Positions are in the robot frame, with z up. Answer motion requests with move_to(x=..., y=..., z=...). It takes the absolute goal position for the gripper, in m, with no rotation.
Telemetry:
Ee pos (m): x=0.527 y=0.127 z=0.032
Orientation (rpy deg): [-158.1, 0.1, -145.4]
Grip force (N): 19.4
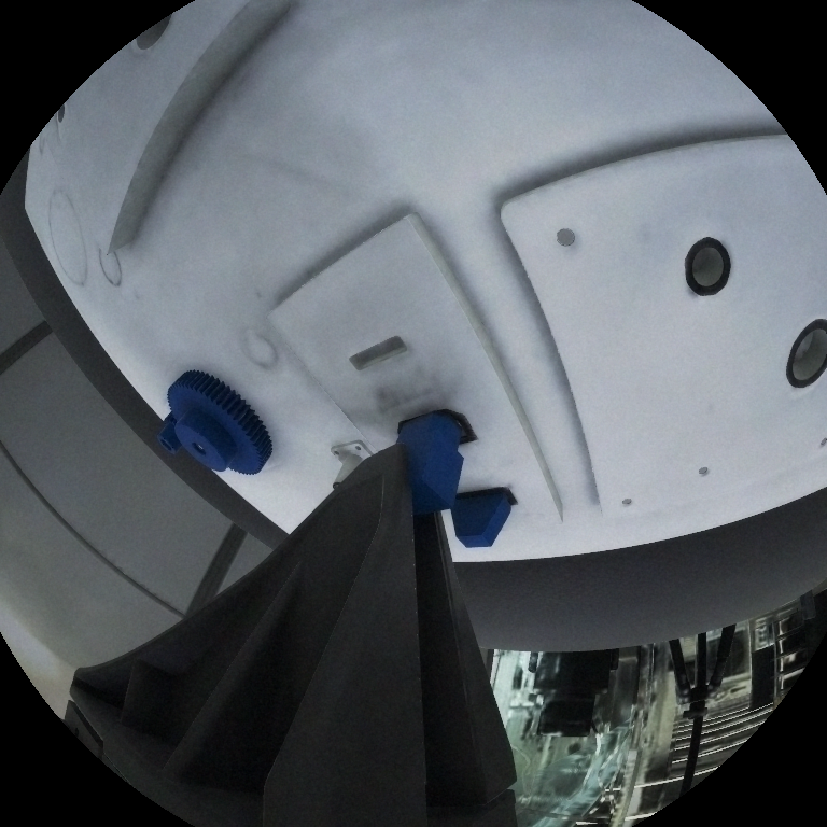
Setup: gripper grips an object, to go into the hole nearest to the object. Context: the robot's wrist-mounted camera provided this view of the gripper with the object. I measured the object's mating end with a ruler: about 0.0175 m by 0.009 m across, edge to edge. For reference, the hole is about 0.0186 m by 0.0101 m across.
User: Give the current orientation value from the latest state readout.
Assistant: [-158.1, 0.1, -145.4]
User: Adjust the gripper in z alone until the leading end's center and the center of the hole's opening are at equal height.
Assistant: move_to(x=0.527, y=0.127, z=0.030)
